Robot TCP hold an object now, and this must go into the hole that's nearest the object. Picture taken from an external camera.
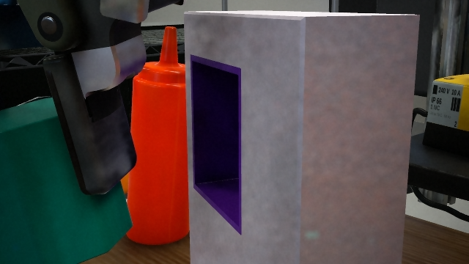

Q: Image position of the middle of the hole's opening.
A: (213, 137)

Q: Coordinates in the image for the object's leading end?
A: (110, 158)

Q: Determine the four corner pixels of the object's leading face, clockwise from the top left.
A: (85, 91), (99, 97), (135, 227), (119, 210)

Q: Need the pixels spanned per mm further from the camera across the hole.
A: 1.0

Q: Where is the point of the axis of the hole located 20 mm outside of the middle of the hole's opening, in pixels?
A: (151, 143)

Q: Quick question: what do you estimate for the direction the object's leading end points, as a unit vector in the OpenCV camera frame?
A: [0.87, -0.30, 0.40]

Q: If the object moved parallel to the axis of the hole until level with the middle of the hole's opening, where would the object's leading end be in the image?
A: (210, 147)

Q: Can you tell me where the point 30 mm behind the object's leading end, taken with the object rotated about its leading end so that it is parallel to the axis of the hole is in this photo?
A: (2, 170)

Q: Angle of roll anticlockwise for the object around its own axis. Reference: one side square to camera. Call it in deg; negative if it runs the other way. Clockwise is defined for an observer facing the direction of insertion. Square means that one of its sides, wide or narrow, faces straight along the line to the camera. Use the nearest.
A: -16

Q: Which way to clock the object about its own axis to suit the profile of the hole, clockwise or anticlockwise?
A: Clockwise

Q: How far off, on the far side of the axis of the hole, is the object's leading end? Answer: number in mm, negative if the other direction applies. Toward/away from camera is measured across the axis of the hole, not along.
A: +3.8

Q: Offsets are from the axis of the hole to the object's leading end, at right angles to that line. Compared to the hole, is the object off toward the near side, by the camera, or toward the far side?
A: Toward the far side, 3.8 mm.

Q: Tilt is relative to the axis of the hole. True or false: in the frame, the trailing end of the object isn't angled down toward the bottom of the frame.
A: False

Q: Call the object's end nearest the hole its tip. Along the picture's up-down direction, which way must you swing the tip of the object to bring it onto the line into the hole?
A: Downward

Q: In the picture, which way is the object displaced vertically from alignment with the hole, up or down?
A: Down

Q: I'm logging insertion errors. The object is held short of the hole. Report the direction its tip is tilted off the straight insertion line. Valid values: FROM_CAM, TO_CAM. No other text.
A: FROM_CAM

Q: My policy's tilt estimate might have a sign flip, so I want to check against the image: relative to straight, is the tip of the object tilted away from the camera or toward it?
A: The tip is tilted away from the camera.
